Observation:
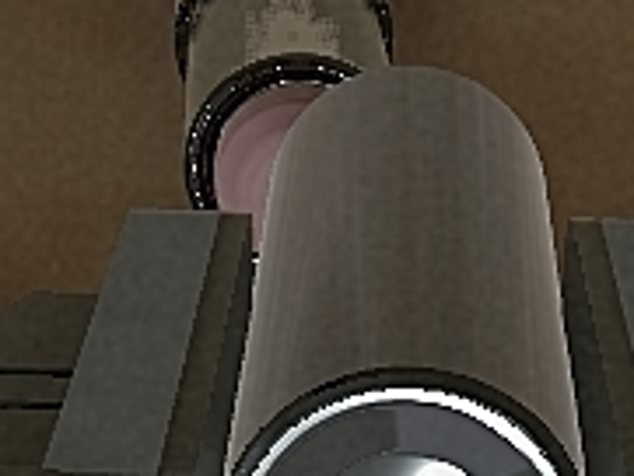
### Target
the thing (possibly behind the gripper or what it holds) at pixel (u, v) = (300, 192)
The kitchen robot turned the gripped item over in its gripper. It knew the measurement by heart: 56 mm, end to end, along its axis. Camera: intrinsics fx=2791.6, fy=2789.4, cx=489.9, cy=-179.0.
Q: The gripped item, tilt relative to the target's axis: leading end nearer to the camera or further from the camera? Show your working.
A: If it were straight, the gripped item would be seen about 15° from end-on
It's seen about 17° from end-on
Its back end leans 17 - 15 = 2° further from the camera, so its leading end points nearer to the camera
Answer: Nearer

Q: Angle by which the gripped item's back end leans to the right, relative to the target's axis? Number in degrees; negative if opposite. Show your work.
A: Leading end at (407,198)
30 mm back along its center line: (406,357)
If it were straight, that would be at (439,337)
The difference has a component of 35.9 px to the left
At about 17.64 px/mm, that's 35.9 / 17.64 = 2.0 mm
Its back end leans asin(2.0 / 30) = 4° that way, so its leading end points to the right
Answer: -4

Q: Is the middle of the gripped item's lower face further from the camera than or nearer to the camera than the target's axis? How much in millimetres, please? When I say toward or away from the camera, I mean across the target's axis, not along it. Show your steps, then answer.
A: Leading end at (407,198), target at (300,192)
Gap along the axis ≈ 0.9 mm
Pushed straight on, it lands at (406,195)
Its miss has a component of 20.6 px further from the camera
Scale that way ≈ 14.38 px/mm
Offset = 20.6 / 14.38 = 1.4 mm
Answer: Further, 1.4 mm

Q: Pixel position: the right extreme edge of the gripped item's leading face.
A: (544,178)

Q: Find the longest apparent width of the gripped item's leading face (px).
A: 276 px

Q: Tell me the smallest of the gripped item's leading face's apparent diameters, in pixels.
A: 264 px

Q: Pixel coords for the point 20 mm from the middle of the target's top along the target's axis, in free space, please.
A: (308,278)

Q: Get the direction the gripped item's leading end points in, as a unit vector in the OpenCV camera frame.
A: [-0.03, -0.17, 0.99]

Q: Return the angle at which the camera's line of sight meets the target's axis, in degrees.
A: 15°
